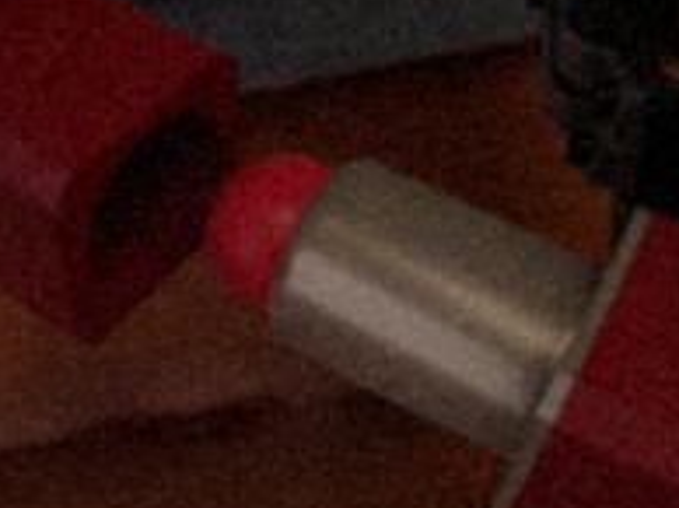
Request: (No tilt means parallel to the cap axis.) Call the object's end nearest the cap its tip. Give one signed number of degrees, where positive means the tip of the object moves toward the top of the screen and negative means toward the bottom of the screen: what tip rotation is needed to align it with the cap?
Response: 5
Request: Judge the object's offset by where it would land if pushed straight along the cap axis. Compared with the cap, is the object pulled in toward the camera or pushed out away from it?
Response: Pushed out
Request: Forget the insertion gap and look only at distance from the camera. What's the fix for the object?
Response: Move it toward the camera.
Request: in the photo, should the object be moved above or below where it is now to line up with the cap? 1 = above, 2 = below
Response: 2
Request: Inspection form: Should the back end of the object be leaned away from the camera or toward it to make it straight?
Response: The back end should be leaned 2° toward the camera.
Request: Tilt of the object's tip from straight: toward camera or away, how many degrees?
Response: Toward, 2°
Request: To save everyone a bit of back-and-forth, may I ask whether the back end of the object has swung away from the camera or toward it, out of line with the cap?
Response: Away
